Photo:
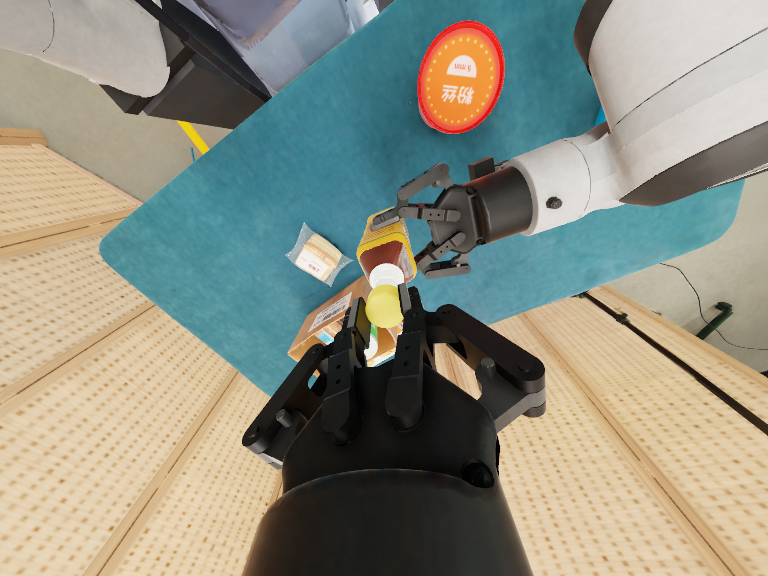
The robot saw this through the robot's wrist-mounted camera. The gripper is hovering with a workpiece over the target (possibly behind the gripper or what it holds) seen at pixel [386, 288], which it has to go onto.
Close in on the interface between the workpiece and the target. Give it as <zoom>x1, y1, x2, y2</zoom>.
<zoom>330, 250, 430, 350</zoom>
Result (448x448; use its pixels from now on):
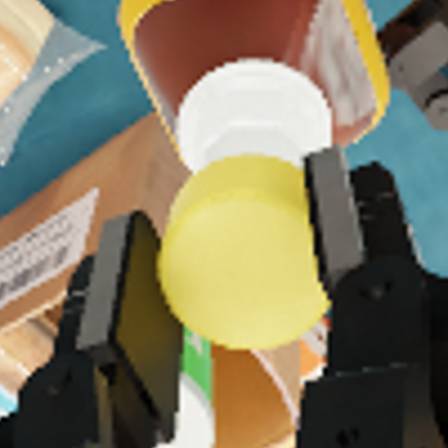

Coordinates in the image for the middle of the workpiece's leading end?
(253, 231)

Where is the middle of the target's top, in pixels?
(253, 174)

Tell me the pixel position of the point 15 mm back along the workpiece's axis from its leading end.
(248, 268)

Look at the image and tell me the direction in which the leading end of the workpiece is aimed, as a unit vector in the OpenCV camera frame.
[0.07, -0.37, 0.93]

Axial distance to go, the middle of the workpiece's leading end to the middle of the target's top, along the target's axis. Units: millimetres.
17.3 mm

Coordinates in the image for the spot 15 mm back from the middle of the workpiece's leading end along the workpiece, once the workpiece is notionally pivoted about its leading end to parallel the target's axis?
(252, 279)

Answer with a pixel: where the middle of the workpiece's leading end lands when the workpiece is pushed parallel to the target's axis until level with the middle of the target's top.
(253, 183)

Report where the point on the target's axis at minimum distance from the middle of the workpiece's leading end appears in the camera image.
(253, 222)

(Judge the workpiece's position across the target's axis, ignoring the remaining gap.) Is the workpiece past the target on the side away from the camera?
Yes

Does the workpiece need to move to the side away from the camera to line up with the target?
No

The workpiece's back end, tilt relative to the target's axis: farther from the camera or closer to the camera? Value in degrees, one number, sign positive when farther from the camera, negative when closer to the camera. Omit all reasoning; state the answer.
-8
